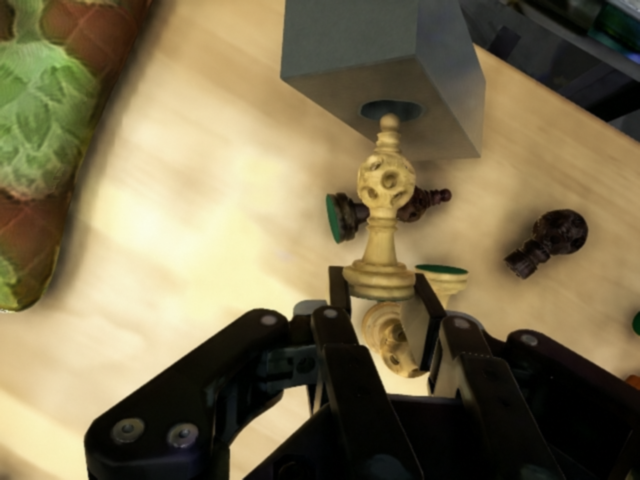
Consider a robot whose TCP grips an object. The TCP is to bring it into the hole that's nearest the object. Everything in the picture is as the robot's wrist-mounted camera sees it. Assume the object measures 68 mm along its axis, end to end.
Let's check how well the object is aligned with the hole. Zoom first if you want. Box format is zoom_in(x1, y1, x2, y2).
zoom_in(240, 40, 580, 380)
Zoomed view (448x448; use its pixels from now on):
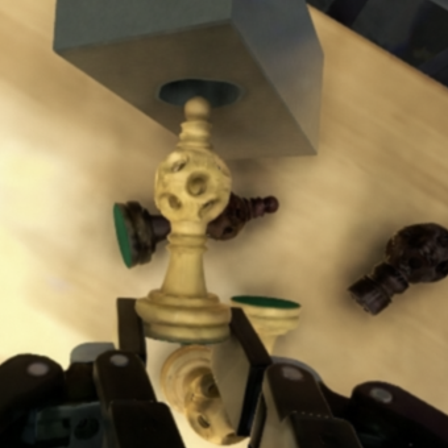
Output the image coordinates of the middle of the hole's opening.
[199, 94]
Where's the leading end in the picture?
[198, 97]
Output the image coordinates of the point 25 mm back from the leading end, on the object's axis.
[192, 185]
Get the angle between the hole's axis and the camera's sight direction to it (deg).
71
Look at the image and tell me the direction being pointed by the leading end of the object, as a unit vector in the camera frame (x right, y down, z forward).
[0.06, -1.00, -0.07]
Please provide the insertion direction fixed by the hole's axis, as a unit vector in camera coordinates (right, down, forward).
[0.07, -1.00, 0.02]
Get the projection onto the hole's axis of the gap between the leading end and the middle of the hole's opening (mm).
1
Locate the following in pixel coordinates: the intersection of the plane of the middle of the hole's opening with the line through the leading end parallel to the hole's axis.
[198, 94]
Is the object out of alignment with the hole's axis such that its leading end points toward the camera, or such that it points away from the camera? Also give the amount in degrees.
5° toward
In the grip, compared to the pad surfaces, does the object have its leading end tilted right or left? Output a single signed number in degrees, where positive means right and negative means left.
-2
